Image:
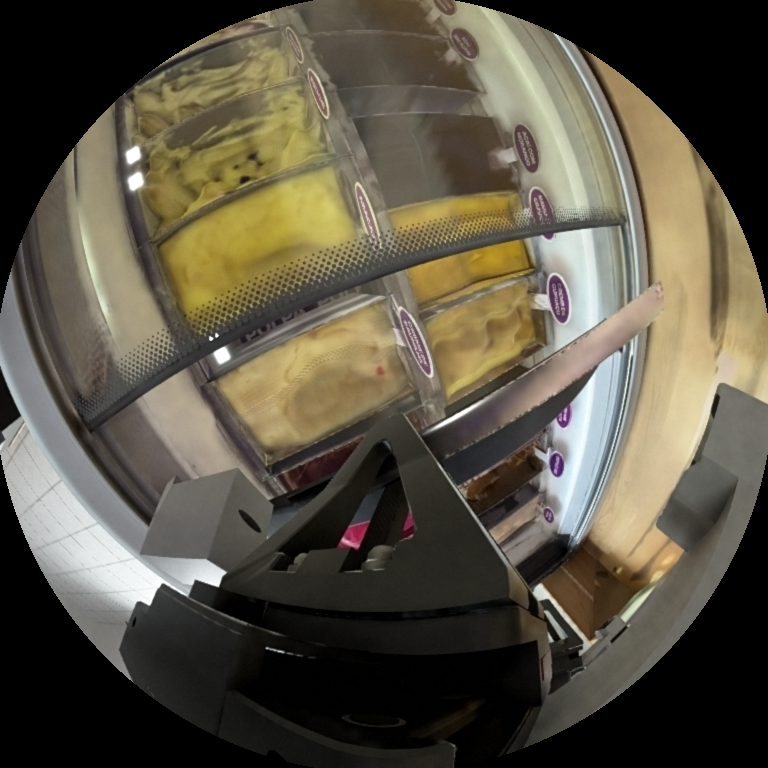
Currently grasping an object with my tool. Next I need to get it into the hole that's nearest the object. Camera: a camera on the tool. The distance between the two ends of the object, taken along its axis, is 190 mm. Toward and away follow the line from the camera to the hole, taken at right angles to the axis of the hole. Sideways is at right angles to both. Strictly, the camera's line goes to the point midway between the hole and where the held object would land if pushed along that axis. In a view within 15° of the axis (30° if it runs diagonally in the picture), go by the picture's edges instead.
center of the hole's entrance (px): [250, 521]
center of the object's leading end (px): [299, 507]
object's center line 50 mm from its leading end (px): [395, 465]
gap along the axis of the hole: 29.1 mm
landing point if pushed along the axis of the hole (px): [251, 516]
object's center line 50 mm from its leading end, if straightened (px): [406, 479]
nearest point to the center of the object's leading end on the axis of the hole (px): [299, 513]
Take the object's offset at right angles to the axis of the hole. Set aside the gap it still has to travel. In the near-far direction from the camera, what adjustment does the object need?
Move it nearer the camera.
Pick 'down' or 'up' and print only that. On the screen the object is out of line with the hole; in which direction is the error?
up
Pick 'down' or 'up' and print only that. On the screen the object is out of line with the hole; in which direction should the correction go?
down
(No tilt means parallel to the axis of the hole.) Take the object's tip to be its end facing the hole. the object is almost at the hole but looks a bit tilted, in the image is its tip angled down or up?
its tip is angled down.
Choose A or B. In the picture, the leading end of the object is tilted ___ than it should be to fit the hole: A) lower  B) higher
A
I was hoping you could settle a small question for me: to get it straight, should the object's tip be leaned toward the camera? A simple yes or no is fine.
Yes
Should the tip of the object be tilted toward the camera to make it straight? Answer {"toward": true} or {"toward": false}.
{"toward": true}
